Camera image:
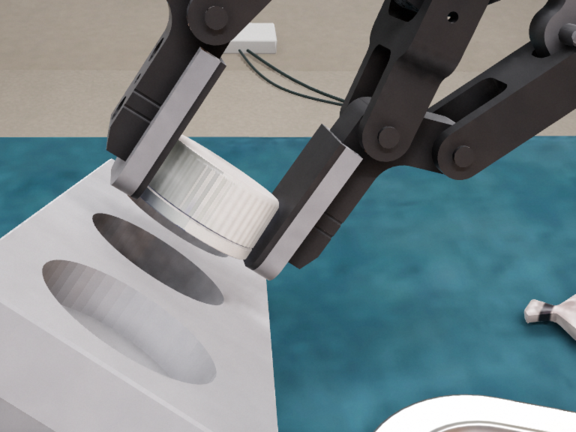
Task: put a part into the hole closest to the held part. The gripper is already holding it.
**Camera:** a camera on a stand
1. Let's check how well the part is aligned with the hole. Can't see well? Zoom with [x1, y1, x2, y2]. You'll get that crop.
[20, 150, 280, 410]
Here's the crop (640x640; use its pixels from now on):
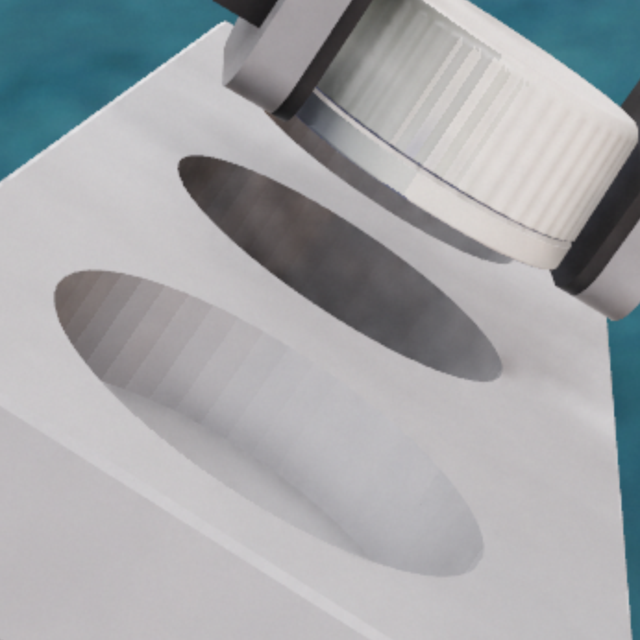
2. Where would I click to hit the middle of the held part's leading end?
(417, 177)
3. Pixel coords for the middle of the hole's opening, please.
(343, 266)
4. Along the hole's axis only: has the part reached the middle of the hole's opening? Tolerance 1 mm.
no
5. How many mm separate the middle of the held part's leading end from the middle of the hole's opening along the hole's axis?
12.3 mm
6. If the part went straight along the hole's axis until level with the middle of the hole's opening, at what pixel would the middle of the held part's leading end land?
(348, 278)
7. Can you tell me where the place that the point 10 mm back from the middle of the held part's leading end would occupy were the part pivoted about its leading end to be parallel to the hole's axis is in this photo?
(474, 94)
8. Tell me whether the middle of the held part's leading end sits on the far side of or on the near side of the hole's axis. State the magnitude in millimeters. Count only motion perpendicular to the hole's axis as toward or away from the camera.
3.1 mm to the near side
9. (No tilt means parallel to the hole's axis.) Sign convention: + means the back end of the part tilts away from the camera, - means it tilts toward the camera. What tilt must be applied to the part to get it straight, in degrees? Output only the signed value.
-2
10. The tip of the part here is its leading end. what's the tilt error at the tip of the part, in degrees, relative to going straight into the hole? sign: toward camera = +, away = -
+2°
